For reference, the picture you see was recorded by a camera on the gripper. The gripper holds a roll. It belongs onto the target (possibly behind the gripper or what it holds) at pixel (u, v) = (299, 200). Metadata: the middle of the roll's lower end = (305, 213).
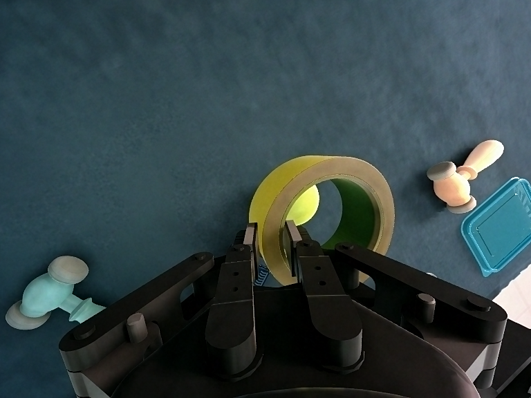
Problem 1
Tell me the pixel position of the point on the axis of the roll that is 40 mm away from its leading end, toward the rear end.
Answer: (327, 227)

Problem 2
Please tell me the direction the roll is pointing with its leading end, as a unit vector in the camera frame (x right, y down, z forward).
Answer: [-0.24, -0.20, 0.95]

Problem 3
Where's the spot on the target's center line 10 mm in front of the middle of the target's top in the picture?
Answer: (303, 201)

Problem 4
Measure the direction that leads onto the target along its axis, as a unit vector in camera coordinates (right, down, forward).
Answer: [-0.18, -0.06, 0.98]

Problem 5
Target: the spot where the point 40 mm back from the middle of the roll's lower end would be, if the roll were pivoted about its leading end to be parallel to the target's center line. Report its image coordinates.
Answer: (324, 219)

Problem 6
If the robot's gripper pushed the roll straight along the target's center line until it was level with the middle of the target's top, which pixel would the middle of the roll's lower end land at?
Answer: (294, 209)

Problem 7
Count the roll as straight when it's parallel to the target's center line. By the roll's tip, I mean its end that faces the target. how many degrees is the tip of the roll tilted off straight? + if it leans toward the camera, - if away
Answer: +6°

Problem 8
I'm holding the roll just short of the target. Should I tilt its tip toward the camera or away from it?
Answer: Away from the camera.

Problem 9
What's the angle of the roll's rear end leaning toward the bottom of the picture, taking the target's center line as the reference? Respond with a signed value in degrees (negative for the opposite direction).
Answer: 7

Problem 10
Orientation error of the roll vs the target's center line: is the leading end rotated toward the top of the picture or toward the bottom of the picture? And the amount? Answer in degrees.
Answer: up, 7°

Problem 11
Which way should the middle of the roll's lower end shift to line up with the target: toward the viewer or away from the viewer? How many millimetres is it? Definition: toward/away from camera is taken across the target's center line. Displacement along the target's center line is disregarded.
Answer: away, 2.8 mm

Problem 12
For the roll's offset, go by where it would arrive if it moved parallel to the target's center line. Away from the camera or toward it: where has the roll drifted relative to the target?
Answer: Toward it
